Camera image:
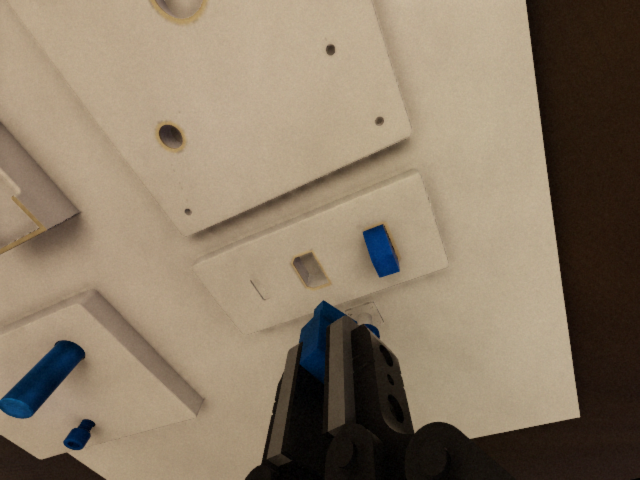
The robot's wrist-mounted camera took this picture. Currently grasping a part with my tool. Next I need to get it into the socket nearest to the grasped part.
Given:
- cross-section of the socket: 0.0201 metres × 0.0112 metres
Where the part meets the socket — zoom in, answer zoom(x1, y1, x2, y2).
zoom(260, 210, 410, 360)
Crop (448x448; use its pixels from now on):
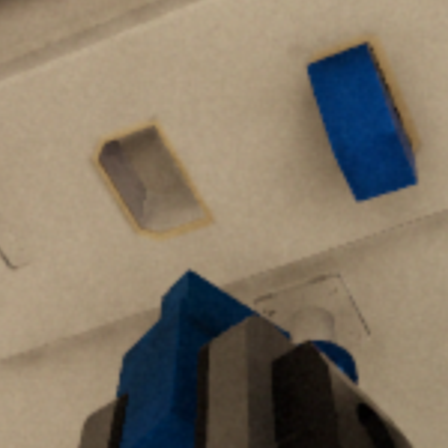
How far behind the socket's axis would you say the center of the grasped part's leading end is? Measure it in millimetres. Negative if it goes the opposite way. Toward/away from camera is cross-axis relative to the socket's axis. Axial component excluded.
-3.3
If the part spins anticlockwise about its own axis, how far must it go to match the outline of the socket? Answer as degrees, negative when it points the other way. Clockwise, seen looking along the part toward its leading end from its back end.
-28
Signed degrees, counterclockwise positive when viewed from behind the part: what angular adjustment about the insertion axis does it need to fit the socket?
-28
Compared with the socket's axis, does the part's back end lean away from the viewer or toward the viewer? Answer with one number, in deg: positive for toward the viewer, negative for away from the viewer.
0
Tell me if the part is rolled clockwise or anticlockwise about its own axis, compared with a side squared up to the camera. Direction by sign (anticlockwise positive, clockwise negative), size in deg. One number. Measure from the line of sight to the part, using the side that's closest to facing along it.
-36
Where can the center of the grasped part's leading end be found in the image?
(222, 319)
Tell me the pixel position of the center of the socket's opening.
(150, 185)
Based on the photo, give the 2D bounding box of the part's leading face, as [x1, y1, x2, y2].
[163, 272, 290, 360]
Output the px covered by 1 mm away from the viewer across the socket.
5.1
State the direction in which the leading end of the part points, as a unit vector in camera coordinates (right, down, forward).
[0.07, -0.47, 0.88]
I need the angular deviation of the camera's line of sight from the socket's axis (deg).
35°
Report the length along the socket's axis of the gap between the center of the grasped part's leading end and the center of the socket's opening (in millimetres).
34.0 mm
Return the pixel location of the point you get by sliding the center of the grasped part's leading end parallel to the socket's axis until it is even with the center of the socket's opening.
(222, 173)
